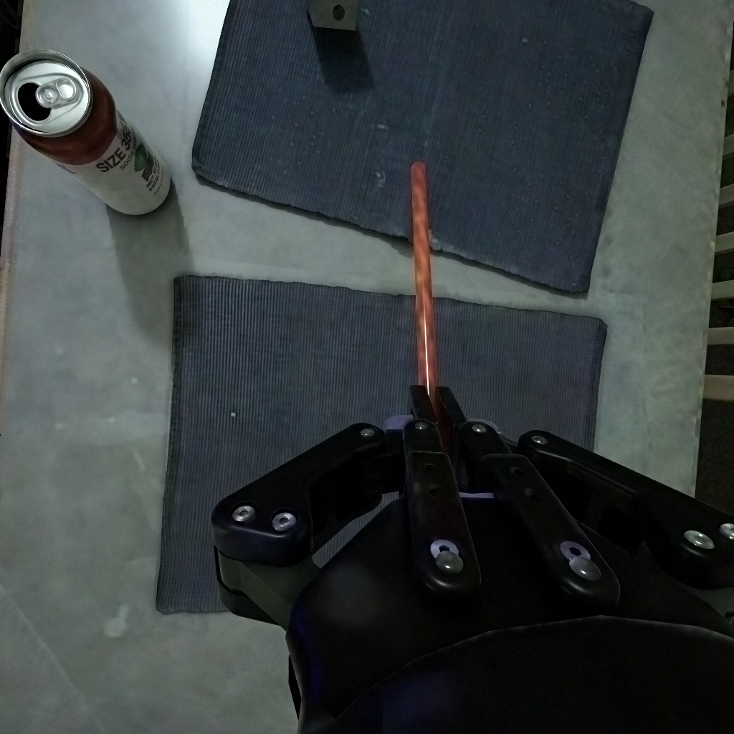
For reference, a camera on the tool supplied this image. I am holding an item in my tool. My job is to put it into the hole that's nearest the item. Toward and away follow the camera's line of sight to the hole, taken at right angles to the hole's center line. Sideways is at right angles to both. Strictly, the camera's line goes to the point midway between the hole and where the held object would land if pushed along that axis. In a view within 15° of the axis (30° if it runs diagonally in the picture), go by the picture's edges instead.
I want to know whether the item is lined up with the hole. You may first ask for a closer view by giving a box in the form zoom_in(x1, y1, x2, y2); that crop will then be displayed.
zoom_in(250, 0, 500, 250)
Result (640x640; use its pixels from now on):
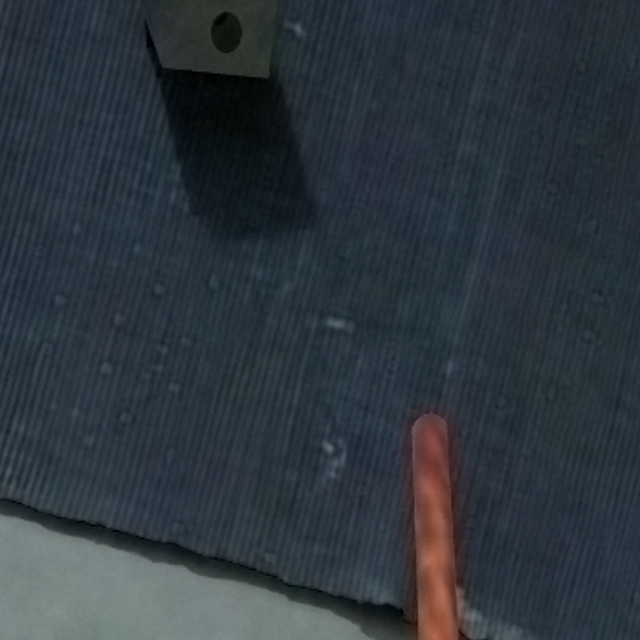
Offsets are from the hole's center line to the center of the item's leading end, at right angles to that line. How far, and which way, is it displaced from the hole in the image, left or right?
7.3 mm right
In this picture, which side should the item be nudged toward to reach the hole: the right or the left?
It should be nudged toward the left.
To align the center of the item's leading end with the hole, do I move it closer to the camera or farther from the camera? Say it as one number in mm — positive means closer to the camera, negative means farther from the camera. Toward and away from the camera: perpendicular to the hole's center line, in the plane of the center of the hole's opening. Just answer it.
-0.6
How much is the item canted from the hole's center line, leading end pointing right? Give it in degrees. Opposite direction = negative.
14
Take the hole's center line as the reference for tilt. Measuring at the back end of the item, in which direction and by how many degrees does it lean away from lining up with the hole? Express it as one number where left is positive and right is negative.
+14°
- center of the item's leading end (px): (429, 428)
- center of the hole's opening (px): (226, 32)
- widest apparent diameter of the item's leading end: 36 px
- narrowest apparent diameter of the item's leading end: 30 px
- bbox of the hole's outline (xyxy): [210, 12, 241, 53]
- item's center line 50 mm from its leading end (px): (436, 578)
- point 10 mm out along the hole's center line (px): (231, 45)
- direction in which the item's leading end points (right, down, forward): [0.03, -0.91, 0.42]
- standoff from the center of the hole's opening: 228.3 mm
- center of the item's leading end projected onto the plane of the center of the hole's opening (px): (243, 17)
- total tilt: 15 deg
